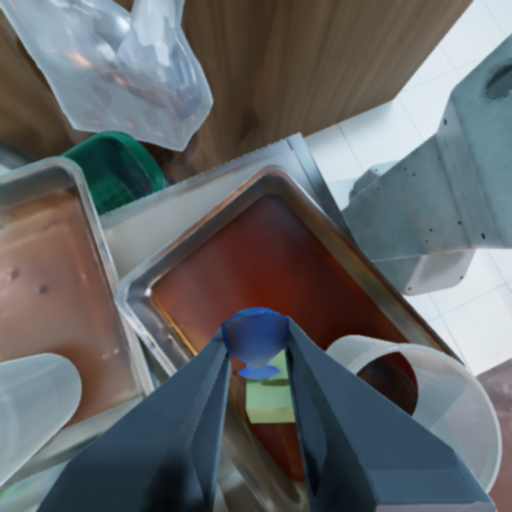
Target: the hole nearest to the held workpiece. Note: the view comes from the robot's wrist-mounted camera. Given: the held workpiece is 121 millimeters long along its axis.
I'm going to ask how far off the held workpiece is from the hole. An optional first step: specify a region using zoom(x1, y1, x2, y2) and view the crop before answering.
zoom(190, 260, 350, 420)
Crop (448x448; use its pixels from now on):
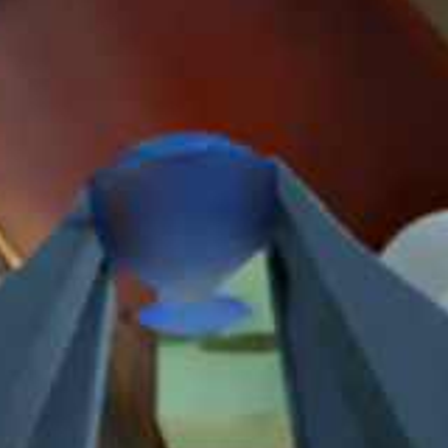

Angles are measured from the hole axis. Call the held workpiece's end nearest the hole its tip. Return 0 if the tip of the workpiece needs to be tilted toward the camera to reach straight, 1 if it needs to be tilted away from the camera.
0

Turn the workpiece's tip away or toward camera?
toward
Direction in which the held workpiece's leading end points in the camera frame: [0.03, 0.66, 0.75]

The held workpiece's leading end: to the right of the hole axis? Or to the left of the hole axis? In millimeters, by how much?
17.6 mm left

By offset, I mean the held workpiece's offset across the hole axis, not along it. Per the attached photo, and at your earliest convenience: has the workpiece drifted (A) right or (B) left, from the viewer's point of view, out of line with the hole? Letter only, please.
B
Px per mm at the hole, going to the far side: 3.8
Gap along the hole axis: 5.2 mm
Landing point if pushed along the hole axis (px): [198, 335]

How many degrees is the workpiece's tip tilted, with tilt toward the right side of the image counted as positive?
-2°

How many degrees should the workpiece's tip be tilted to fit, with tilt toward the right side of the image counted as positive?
2°
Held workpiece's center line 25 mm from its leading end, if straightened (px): [191, 295]

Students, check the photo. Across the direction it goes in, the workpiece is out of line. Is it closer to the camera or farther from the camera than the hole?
Farther

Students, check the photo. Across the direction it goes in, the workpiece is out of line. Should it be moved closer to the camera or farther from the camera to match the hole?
Closer
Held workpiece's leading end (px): [197, 329]
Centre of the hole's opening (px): [256, 343]
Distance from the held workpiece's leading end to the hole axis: 17.8 mm
